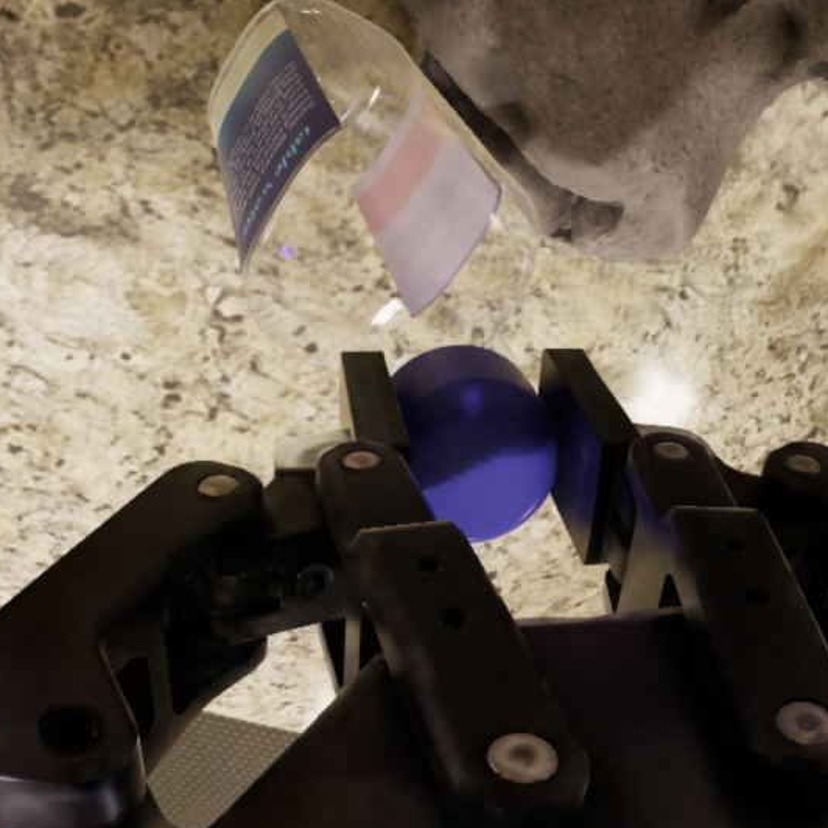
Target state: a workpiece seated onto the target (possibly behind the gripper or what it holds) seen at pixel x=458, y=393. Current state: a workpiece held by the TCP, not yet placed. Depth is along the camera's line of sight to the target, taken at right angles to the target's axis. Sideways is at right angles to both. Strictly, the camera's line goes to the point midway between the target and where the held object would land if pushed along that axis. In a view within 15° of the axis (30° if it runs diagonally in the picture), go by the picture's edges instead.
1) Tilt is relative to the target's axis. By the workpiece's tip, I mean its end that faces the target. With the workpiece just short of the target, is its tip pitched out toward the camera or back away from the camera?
Back away from the camera
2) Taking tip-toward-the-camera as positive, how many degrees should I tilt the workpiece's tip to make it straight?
18 degrees
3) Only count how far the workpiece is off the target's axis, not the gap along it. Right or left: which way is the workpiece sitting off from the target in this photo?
left
